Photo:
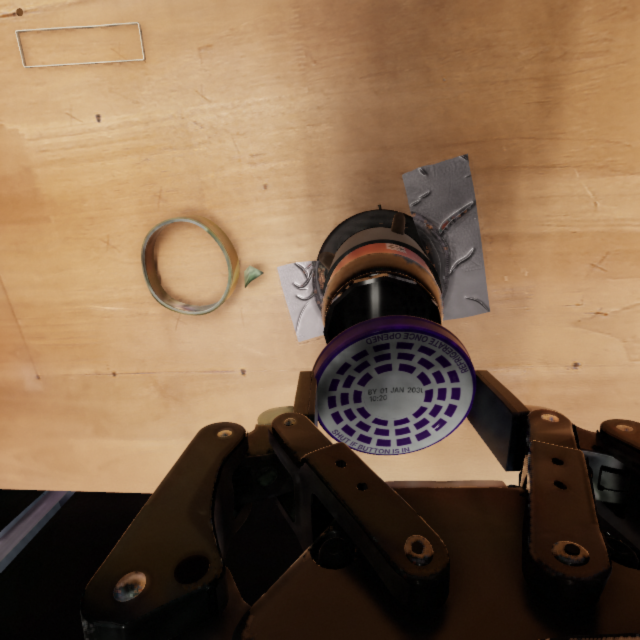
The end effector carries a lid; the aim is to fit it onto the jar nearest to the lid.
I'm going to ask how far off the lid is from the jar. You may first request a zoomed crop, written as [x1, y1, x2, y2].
[260, 210, 560, 510]
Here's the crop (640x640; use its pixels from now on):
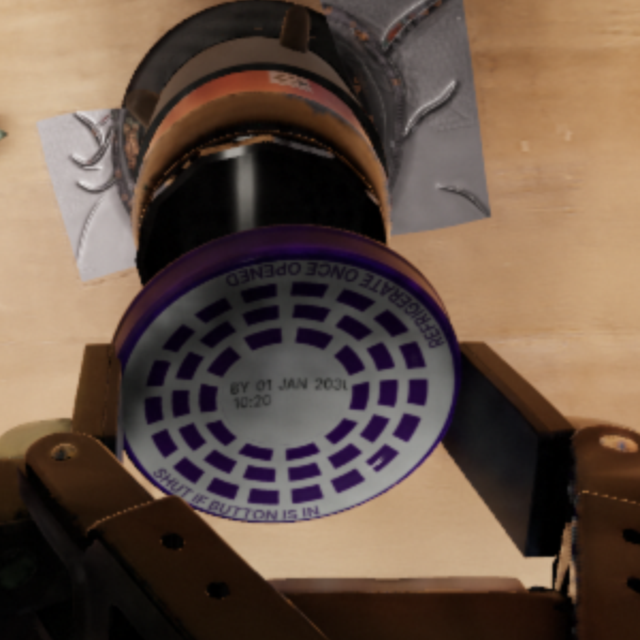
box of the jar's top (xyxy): [135, 141, 391, 378]
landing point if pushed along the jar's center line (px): [271, 291]
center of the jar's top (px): [260, 265]
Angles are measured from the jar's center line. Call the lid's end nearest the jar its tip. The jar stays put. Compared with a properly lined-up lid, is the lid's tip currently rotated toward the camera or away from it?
The tip is rotated 10.7° toward the camera.
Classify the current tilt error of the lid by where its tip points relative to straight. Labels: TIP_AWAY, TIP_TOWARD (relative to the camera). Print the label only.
TIP_TOWARD
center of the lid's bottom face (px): [278, 373]
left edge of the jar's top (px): [135, 273]
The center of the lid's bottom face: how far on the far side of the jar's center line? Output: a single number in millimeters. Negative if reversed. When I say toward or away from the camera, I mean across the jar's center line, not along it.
7.0
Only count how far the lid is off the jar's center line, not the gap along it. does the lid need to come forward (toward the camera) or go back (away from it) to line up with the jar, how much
forward, 7.0 mm
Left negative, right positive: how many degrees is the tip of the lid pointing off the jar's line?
-6.0°
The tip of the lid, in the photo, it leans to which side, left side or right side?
left
